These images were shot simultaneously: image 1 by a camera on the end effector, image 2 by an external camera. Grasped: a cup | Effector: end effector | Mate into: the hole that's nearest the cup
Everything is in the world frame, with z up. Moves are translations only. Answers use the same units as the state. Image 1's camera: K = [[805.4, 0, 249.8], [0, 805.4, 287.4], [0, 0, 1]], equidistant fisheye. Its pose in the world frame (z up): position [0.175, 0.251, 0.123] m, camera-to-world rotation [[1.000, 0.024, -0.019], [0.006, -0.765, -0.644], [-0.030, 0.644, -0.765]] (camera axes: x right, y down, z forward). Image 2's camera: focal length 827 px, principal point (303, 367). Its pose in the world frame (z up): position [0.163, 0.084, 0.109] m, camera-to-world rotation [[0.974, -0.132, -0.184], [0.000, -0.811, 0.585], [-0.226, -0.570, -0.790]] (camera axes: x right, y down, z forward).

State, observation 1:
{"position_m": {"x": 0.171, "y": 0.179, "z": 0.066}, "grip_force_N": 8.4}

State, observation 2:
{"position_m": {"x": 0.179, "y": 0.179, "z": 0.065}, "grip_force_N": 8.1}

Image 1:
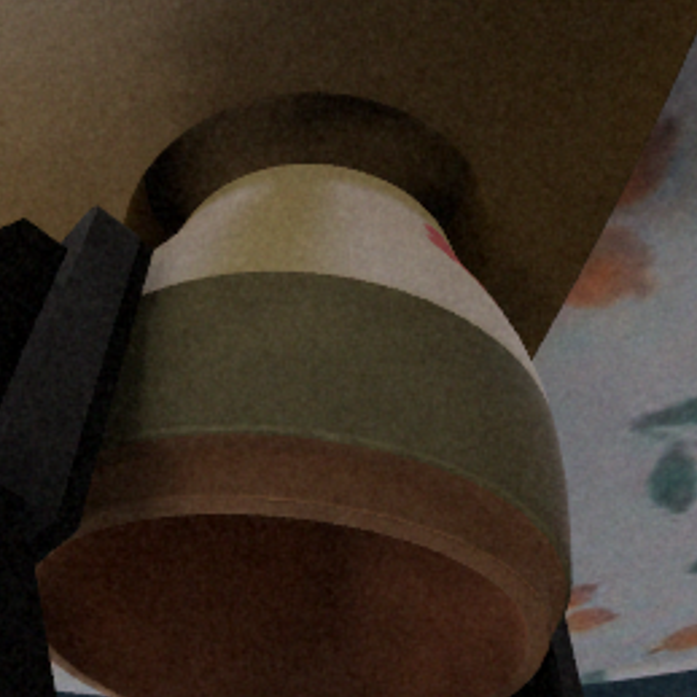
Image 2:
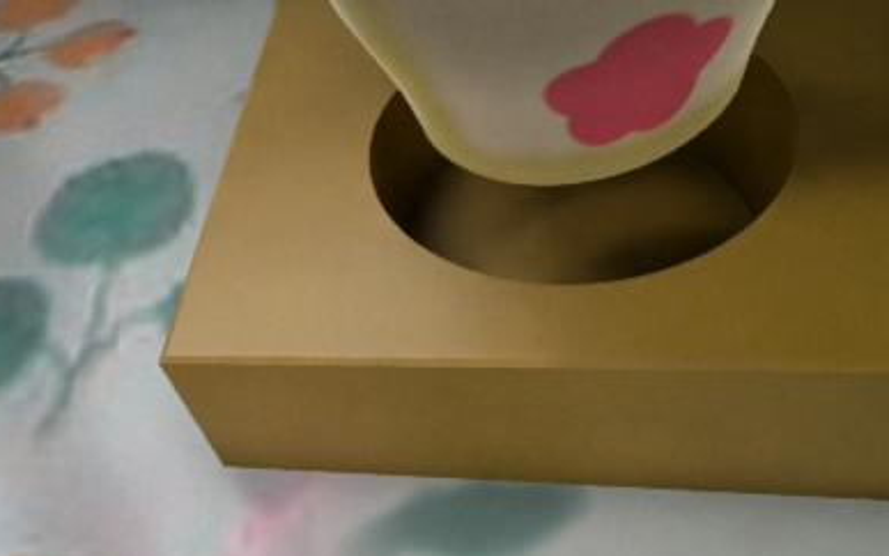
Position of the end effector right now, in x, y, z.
{"x": 0.179, "y": 0.179, "z": 0.065}

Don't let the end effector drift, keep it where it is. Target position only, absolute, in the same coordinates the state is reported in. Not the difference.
{"x": 0.179, "y": 0.179, "z": 0.065}

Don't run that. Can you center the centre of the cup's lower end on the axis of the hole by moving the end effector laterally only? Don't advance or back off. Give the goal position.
{"x": 0.179, "y": 0.178, "z": 0.065}

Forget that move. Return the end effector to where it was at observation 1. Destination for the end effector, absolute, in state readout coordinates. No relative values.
{"x": 0.171, "y": 0.179, "z": 0.066}
